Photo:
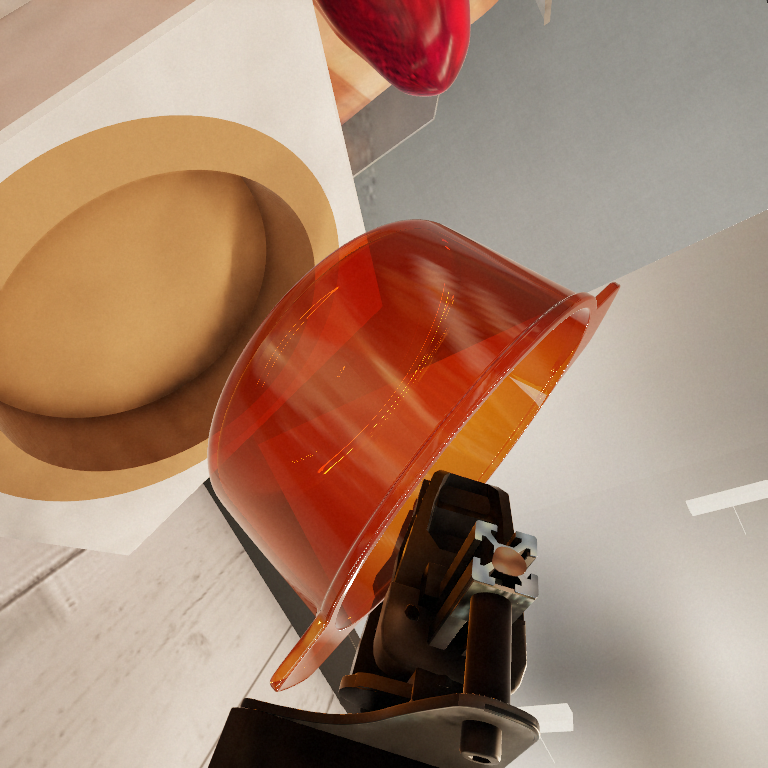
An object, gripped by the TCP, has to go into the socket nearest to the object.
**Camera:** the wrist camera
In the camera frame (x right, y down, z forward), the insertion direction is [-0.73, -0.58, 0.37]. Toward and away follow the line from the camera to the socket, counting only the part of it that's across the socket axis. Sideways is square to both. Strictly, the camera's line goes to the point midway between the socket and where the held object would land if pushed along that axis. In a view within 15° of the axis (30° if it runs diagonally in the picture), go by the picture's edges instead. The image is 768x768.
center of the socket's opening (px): (189, 340)
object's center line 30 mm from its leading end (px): (443, 449)
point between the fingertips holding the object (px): (452, 504)
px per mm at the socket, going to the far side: 3.0
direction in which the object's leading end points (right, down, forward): [-0.73, -0.57, 0.37]
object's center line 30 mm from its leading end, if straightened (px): (442, 450)
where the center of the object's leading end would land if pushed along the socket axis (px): (258, 300)
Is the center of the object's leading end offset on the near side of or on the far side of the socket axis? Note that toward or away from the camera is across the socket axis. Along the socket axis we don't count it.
far side
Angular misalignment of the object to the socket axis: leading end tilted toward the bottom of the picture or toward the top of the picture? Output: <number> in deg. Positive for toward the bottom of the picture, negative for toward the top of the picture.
0.4
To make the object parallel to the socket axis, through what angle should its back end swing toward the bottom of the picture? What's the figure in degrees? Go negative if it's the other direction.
0.4
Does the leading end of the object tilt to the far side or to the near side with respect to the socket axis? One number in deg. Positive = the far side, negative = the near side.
-0.4
